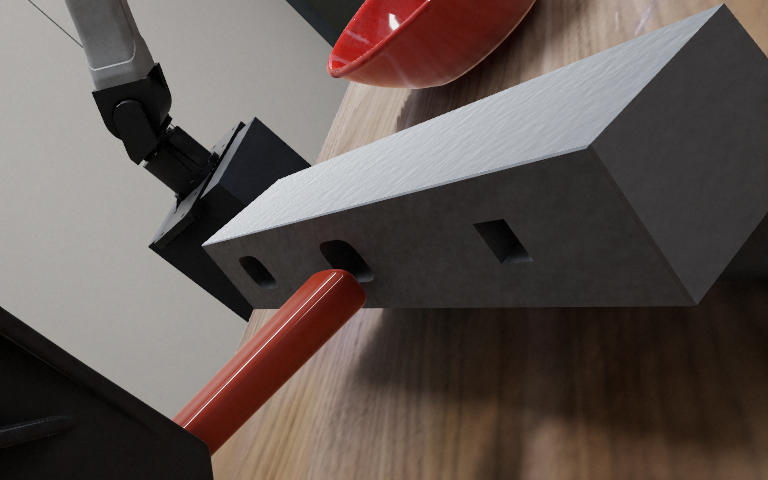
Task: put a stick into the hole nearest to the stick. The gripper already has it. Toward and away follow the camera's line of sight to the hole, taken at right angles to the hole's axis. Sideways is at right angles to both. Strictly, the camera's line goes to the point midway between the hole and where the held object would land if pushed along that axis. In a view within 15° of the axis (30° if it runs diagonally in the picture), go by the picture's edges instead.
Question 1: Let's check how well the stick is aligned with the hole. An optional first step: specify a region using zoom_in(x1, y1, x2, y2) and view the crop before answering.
zoom_in(180, 190, 470, 480)
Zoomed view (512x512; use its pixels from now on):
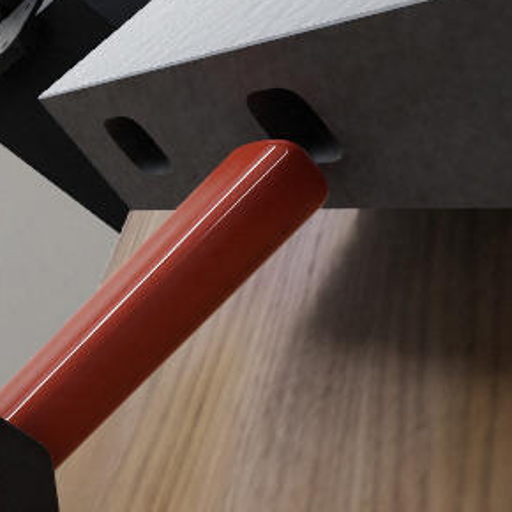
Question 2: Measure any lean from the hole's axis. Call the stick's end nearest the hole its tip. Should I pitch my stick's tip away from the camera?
No.
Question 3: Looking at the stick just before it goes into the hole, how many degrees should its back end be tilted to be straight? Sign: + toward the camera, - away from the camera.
-4°
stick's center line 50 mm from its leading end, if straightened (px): (52, 394)
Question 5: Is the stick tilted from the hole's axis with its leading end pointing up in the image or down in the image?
up
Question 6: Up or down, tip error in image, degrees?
Up 2°
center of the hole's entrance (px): (292, 126)
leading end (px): (292, 162)
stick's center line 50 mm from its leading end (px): (63, 398)
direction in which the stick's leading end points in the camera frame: [0.61, -0.63, 0.47]
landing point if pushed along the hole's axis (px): (309, 146)
